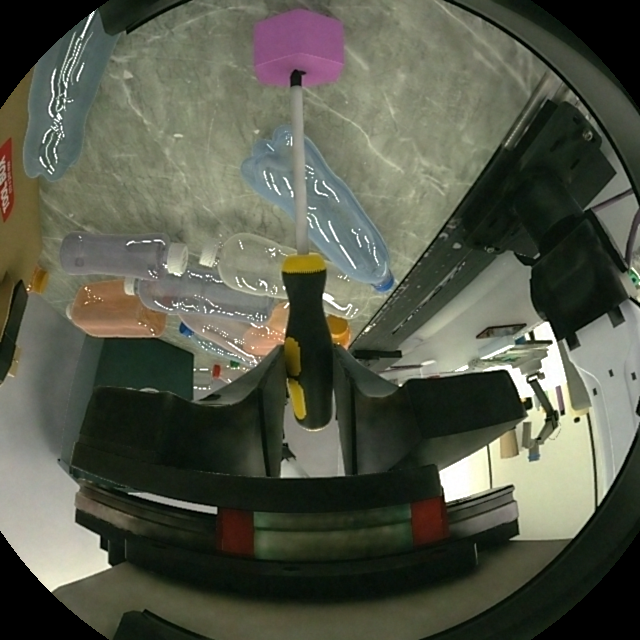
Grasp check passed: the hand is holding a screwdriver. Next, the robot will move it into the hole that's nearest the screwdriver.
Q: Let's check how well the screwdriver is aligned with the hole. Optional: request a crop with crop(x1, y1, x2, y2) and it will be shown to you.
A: crop(250, 30, 350, 130)
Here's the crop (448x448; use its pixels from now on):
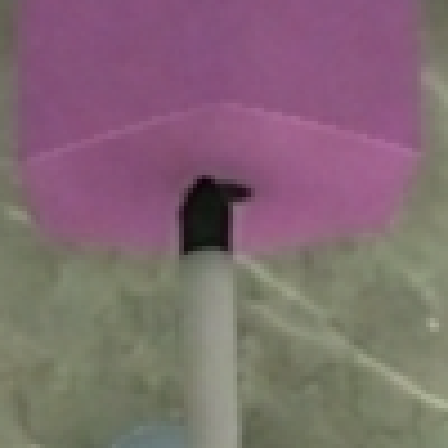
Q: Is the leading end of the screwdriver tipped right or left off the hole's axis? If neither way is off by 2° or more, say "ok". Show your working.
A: Leading end at (204, 179)
30 mm back along its center line: (210, 397)
If it were straight, that would be at (208, 408)
The difference has a component of 2.3 px right
At about 9.35 px/mm, that's 2.3 / 9.35 = 0.2 mm
Its tail end leans asin(0.2 / 30) = 0° that way
Final answer: ok
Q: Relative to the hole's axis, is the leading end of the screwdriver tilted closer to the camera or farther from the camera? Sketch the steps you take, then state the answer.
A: If it were straight, the screwdriver would be seen about 65° from end-on
It's seen about 57° from end-on
Its tail end leans 65 - 57 = 8° closer to the camera, so its leading end points farther from the camera
Final answer: Farther
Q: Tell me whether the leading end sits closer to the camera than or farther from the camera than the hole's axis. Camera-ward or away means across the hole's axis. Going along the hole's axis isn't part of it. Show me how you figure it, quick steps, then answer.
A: Leading end at (204, 179), hole at (218, 194)
Gap along the axis ≈ 0.6 mm
Pushed straight in, it lands at (204, 175)
Its miss has a component of 19.5 px closer to the camera
Scale that way ≈ 3.16 px/mm
Offset = 19.5 / 3.16 = 6.2 mm
Final answer: Closer
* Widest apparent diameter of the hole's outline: 63 px
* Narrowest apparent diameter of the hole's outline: 22 px
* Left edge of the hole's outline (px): (186, 195)
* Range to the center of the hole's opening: 15.7 cm
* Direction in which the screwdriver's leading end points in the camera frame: [-0.04, -0.93, -0.37]
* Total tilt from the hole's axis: 8°
